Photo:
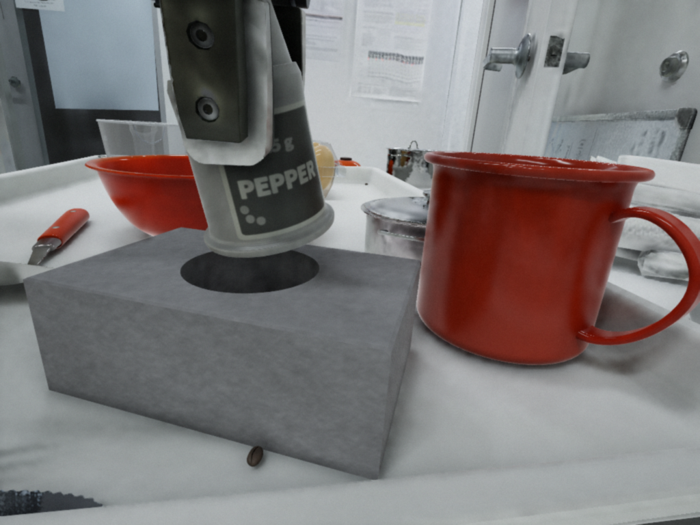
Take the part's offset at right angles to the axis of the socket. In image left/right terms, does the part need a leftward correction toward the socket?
Yes
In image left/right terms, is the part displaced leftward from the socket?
No
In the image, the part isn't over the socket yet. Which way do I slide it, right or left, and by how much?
Left, 6.9 mm
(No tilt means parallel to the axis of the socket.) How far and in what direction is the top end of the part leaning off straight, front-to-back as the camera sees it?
8° toward the camera
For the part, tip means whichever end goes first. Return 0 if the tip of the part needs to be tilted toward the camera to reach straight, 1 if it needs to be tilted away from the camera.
0
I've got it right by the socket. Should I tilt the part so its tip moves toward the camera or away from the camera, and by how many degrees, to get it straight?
Tip toward the camera, 8°
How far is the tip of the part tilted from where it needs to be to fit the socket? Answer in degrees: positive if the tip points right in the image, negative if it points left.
+12°
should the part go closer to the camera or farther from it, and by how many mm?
closer to the camera, 3.1 mm
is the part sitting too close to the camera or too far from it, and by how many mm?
too far from the camera, 3.1 mm
